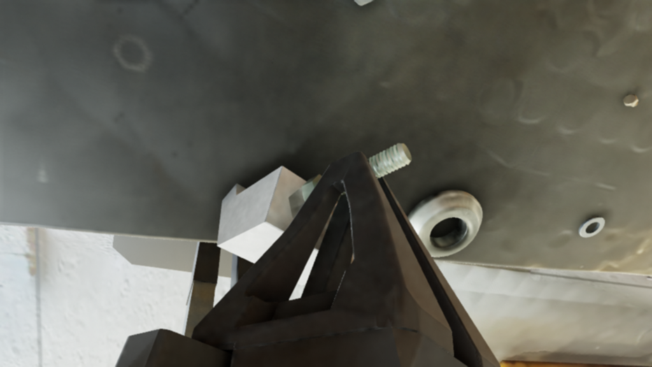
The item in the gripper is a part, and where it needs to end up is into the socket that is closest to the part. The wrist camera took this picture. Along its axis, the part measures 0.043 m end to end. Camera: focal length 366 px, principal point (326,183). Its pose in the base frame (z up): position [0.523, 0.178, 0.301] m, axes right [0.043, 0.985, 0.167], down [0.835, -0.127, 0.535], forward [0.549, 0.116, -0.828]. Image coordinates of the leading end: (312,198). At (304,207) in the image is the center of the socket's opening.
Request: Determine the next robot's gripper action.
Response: Swing the part's back end 14 deg toward the camera, pivoting on its leading end. Move the part 1.9 mm down in the image. Then guide it straight in.
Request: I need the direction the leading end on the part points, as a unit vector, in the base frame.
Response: [0.56, -0.77, -0.31]
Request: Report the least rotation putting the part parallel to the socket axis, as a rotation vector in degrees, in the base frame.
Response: [11, 4, 8]
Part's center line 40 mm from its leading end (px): (399,155)
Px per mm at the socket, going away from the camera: 1.8
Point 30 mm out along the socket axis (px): (355,182)
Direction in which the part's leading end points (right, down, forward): [-0.79, 0.40, 0.47]
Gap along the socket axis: 6.6 mm
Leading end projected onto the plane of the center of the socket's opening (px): (302,203)
